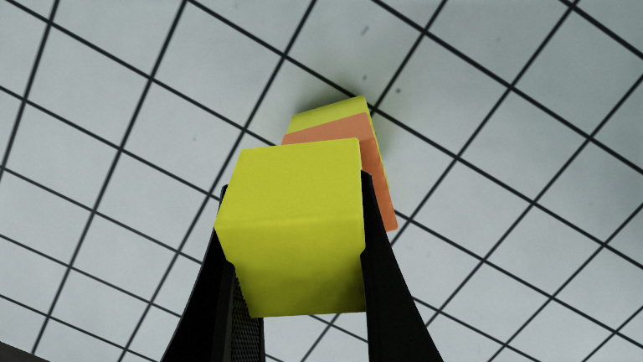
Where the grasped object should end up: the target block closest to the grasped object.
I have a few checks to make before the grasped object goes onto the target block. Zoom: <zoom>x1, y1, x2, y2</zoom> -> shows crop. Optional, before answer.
<zoom>80, 2, 440, 362</zoom>
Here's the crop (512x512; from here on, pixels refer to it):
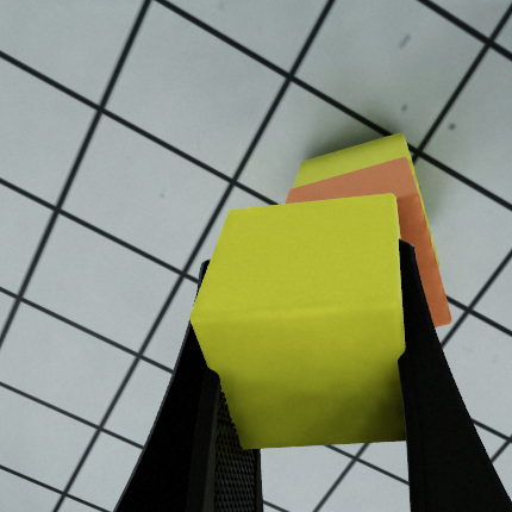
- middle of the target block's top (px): (366, 280)
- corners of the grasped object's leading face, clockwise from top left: (227, 207), (395, 190), (410, 321), (264, 332)
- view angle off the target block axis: 26 degrees
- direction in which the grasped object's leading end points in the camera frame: [0.05, -0.59, 0.81]
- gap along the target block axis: 6.6 mm
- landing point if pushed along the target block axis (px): (325, 255)
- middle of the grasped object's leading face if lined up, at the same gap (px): (366, 293)

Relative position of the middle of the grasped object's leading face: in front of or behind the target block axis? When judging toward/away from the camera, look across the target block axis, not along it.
in front

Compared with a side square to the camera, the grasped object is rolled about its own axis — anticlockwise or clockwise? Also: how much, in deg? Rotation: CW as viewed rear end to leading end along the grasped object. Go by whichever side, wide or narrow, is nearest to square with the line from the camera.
15 degrees anticlockwise

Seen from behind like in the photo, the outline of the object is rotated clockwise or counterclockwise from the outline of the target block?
clockwise

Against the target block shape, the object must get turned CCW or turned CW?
CCW

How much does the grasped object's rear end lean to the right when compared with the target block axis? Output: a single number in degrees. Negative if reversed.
-1

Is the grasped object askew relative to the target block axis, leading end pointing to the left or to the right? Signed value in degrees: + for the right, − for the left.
1

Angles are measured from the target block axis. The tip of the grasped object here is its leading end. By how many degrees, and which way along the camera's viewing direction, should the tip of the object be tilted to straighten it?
13° away from the camera

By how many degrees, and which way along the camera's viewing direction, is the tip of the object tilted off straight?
13° toward the camera

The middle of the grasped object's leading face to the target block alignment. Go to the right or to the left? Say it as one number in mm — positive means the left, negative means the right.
-9.6

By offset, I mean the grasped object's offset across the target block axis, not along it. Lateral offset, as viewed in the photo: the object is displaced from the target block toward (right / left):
Left

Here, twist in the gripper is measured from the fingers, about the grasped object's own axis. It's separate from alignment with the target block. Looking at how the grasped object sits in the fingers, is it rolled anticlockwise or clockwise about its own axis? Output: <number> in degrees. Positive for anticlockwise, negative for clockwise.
-1
